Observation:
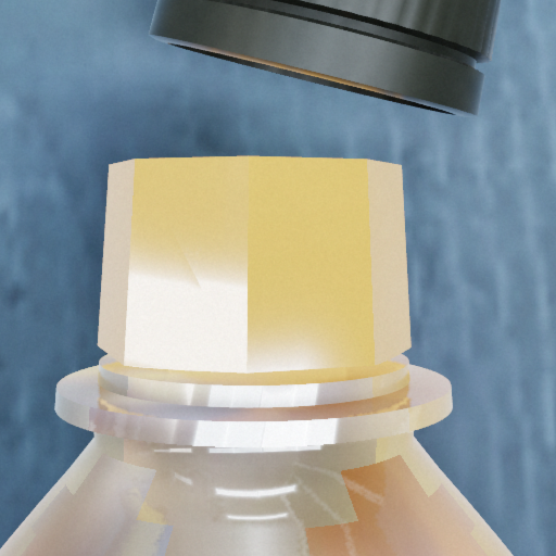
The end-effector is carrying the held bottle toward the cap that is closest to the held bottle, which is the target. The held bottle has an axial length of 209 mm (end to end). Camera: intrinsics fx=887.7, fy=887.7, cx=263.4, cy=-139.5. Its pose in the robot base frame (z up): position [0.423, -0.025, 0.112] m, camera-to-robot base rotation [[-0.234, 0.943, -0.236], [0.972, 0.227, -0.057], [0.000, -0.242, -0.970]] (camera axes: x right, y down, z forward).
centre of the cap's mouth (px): [309, 78]
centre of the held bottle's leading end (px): [254, 163]
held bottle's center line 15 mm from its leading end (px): [254, 370]
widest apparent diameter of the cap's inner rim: 297 px
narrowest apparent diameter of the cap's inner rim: 7 px
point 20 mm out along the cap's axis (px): [254, 323]
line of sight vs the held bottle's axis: 87.2 degrees
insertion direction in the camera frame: [0.23, -0.94, 0.24]
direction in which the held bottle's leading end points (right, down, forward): [0.00, -0.93, 0.37]
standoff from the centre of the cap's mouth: 7.8 mm
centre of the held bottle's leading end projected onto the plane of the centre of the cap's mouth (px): [276, 69]
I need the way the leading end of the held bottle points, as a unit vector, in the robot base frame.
[-0.96, -0.24, -0.13]
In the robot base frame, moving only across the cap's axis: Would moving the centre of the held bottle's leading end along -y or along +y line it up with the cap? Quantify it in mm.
3.0 mm +y
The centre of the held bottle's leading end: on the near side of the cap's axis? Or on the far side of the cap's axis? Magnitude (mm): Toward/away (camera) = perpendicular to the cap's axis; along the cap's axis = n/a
Hard to tell from this view: probably between 6.0 mm to the near side and 9.0 mm to the far side. A closer look or another angle would help.
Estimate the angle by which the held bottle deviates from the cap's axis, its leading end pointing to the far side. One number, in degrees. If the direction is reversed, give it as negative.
7.2
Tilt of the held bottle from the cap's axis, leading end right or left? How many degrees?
13.9 degrees left
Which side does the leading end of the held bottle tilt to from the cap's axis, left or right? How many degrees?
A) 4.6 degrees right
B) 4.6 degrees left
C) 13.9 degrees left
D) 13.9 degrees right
C
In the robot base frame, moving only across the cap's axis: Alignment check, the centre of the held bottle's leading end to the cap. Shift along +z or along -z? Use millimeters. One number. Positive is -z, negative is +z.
2.0
